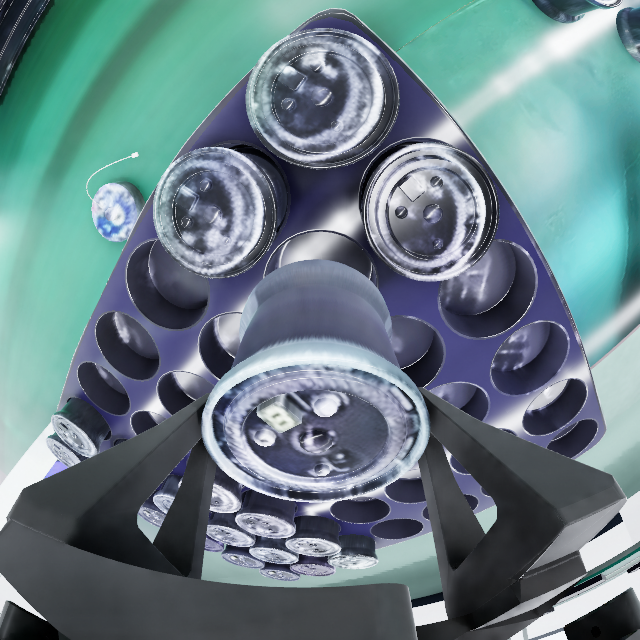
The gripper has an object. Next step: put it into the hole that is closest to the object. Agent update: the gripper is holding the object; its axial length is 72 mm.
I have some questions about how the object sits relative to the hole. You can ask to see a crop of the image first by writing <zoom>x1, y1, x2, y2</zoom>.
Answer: <zoom>150, 120, 530, 500</zoom>
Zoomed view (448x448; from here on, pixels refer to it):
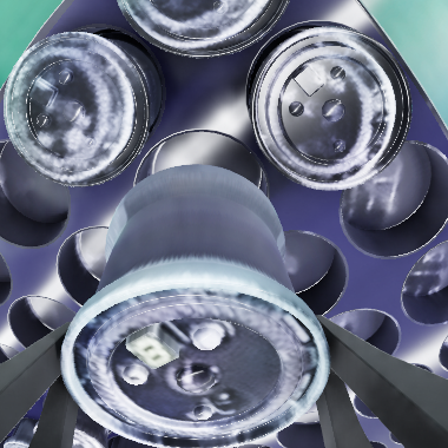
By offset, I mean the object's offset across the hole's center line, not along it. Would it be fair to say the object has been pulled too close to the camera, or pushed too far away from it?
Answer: pulled
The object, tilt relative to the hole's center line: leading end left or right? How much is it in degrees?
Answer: left, 5 degrees
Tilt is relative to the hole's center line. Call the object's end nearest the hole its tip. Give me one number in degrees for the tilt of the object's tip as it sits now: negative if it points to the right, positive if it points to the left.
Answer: +5°
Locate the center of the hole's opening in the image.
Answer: (200, 196)
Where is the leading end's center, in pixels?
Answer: (195, 244)
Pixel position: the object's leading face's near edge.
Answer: (211, 164)
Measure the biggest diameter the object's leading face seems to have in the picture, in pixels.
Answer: 170 px
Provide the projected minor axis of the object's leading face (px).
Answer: 146 px
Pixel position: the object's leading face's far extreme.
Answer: (182, 308)
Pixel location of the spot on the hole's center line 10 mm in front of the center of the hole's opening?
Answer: (199, 203)
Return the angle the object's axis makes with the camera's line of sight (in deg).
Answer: 32 degrees
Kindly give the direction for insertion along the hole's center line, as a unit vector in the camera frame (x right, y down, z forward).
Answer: [0.08, -0.49, 0.87]
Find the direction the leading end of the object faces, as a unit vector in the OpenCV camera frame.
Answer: [-0.01, -0.50, 0.86]
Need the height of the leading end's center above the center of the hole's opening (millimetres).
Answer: 58.9 mm
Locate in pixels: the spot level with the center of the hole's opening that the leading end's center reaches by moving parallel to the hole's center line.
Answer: (205, 189)
